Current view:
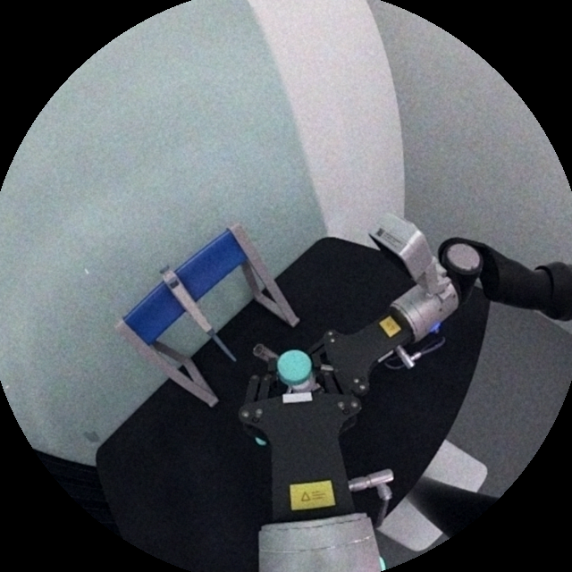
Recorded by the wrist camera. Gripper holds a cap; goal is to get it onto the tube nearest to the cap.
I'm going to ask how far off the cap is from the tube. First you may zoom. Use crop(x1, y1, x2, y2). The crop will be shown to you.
crop(240, 330, 340, 430)
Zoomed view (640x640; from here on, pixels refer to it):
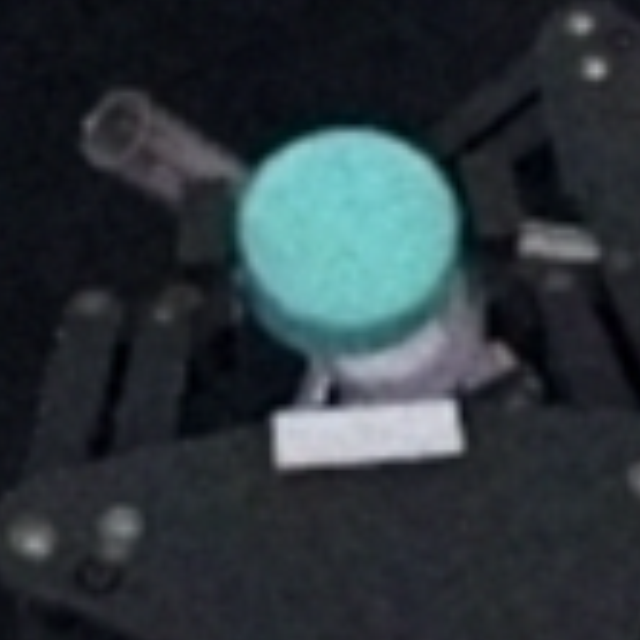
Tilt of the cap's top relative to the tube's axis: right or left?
Right
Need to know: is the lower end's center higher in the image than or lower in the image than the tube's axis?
Higher
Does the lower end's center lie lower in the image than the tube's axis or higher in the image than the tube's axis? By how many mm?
Higher, 2 mm
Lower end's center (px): (347, 256)
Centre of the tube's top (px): (376, 307)
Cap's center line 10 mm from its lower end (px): (347, 234)
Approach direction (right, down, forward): [0.28, 0.67, 0.68]
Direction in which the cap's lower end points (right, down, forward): [0.03, 0.69, 0.73]
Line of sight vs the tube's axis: 23 degrees
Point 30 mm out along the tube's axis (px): (331, 247)
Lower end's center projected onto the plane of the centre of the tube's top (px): (377, 298)
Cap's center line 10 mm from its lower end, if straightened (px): (331, 234)
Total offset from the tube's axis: 2 mm
